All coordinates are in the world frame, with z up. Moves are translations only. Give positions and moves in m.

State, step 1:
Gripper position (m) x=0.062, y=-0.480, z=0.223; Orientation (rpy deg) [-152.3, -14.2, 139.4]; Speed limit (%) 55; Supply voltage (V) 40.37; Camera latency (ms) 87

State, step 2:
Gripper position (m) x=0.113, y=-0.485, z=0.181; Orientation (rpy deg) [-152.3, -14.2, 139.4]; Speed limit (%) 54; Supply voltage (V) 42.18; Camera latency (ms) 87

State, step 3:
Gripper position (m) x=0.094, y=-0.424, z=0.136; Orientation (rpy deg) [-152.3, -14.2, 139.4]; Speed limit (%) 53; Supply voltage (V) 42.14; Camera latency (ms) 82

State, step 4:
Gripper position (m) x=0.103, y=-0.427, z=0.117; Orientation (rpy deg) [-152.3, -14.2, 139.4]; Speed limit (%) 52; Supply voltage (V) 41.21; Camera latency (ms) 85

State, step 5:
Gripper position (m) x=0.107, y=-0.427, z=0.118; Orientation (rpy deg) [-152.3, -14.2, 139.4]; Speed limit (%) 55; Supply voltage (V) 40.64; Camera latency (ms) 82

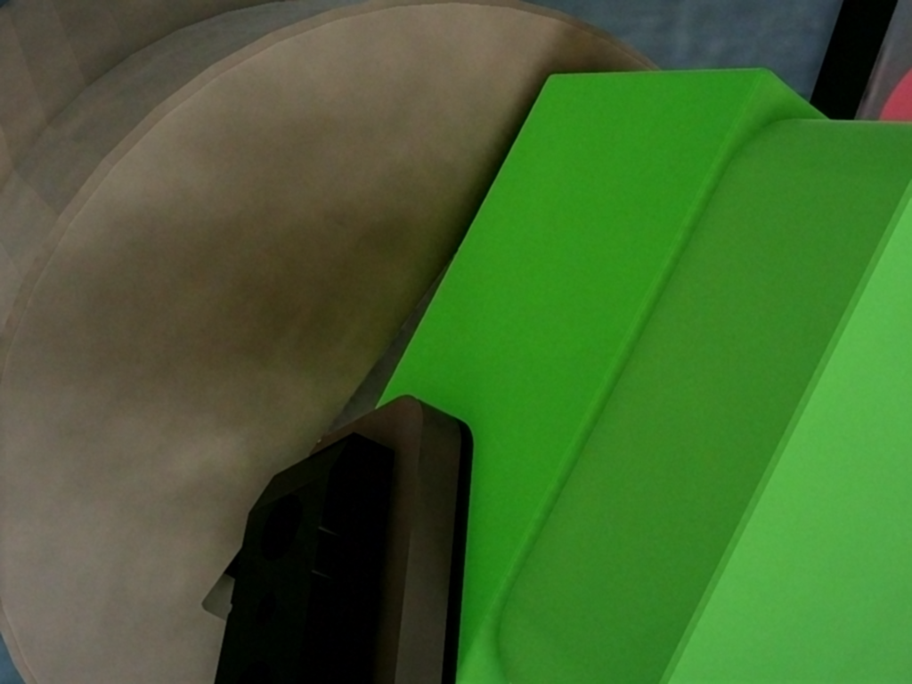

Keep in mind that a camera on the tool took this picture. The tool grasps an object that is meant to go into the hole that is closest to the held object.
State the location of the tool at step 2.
x=0.113, y=-0.485, z=0.181
